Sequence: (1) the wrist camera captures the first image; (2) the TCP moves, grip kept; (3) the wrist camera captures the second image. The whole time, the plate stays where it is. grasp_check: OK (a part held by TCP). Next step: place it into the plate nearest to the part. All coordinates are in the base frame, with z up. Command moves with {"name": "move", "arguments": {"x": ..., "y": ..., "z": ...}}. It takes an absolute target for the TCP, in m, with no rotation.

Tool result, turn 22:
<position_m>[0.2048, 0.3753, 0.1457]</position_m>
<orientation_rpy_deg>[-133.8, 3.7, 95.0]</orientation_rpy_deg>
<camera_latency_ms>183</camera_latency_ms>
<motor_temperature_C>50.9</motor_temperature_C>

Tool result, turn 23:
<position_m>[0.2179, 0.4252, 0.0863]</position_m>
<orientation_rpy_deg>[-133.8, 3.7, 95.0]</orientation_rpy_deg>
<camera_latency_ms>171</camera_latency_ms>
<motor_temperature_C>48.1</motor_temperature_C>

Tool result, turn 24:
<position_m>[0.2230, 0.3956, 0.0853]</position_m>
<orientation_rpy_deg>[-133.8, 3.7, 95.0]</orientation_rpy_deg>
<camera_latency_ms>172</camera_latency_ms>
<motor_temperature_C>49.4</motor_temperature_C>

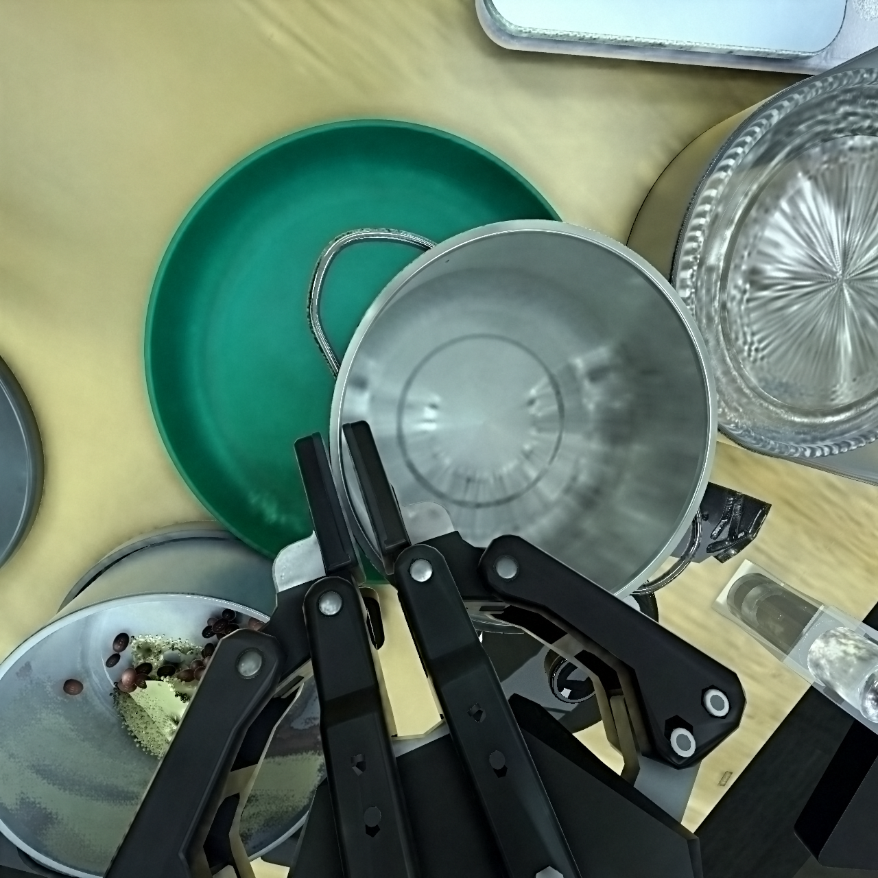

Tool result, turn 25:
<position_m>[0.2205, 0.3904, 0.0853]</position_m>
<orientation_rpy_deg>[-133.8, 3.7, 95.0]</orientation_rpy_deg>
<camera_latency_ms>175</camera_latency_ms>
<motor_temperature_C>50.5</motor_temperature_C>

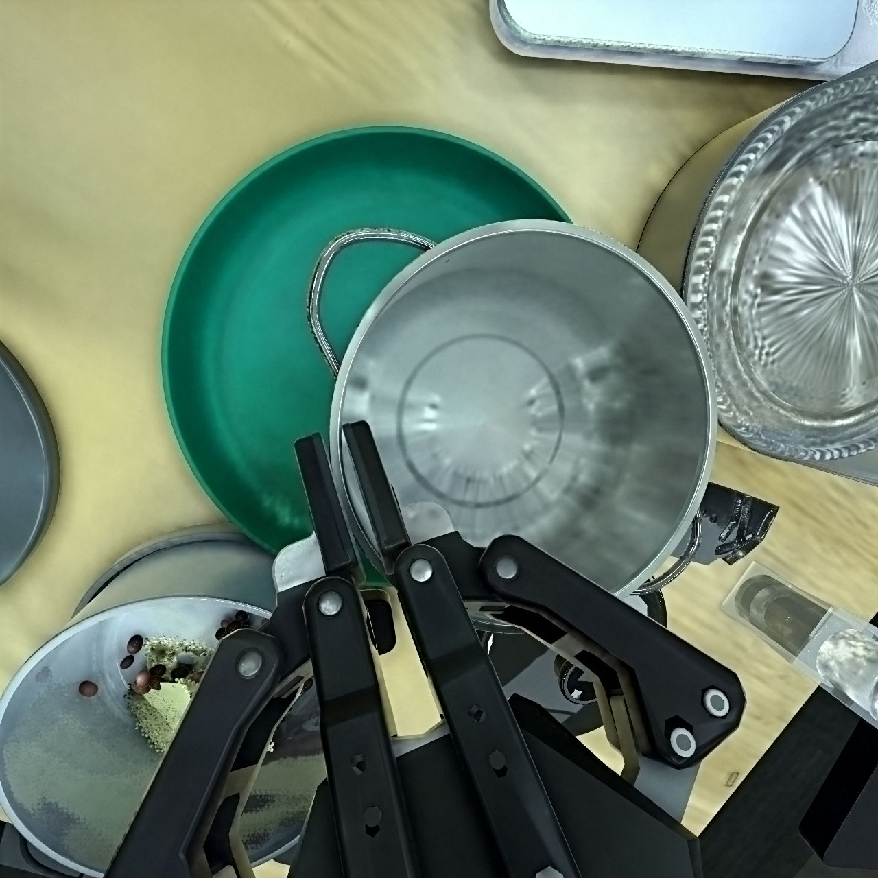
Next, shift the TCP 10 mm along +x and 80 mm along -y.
{"name": "move", "arguments": {"x": 0.2305, "y": 0.3104, "z": 0.0853}}

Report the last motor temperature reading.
50.5 C

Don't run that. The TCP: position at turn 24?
[0.2230, 0.3956, 0.0853]
